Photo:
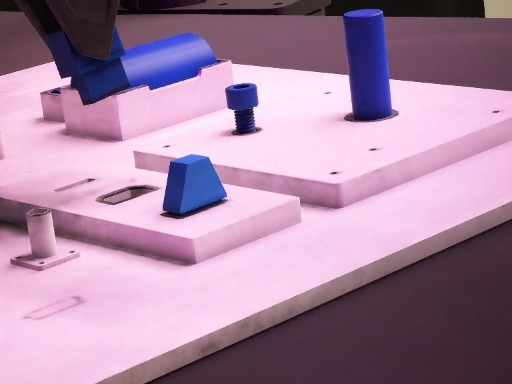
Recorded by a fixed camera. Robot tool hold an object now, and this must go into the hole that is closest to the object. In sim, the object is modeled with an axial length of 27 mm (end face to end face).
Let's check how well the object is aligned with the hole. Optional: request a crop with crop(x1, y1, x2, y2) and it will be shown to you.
crop(10, 20, 230, 240)
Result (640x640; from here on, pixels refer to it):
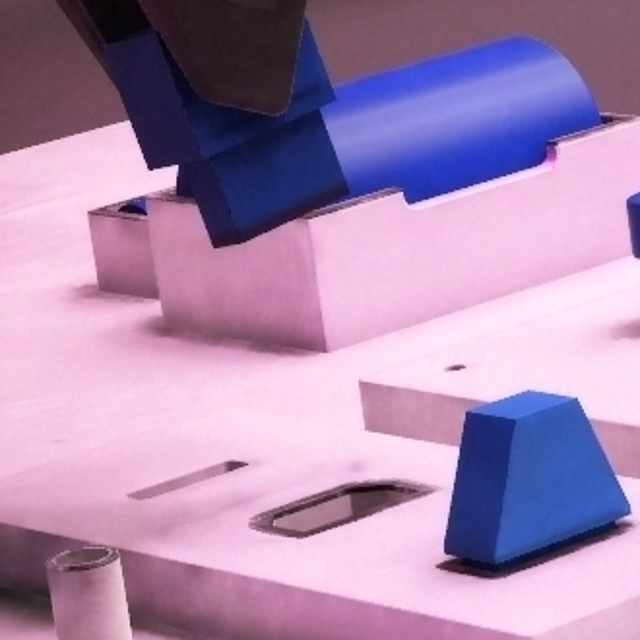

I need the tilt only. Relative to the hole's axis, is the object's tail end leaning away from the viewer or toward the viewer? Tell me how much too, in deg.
5° away

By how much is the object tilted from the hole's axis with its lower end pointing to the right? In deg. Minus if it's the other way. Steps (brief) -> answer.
Lower end at (275, 222)
10 mm back along its center line: (246, 143)
If it were straight, that would be at (263, 140)
The difference has a component of 18.0 px to the left
At about 8.47 px/mm, that's 18.0 / 8.47 = 2.1 mm
Its tail end leans asin(2.1 / 10) = 12° that way, so its lower end points to the right
Answer: +12

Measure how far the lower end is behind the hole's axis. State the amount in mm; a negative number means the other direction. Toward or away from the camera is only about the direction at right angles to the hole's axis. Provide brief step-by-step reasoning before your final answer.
Lower end at (275, 222), hole at (337, 506)
Gap along the axis ≈ 35.4 mm
Pushed straight in, it lands at (316, 507)
Its miss has a component of 2.0 px away from the viewer
Scale that way ≈ 2.18 px/mm
Offset = 2.0 / 2.18 = 0.9 mm
Answer: +0.9

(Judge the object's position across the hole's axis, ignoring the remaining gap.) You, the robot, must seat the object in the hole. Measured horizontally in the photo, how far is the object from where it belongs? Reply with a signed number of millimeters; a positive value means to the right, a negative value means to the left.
-2.5 mm

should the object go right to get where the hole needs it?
yes

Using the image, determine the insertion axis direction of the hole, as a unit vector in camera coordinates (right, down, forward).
[0.11, 0.96, 0.27]

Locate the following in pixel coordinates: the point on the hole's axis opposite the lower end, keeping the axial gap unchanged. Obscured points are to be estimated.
(296, 221)
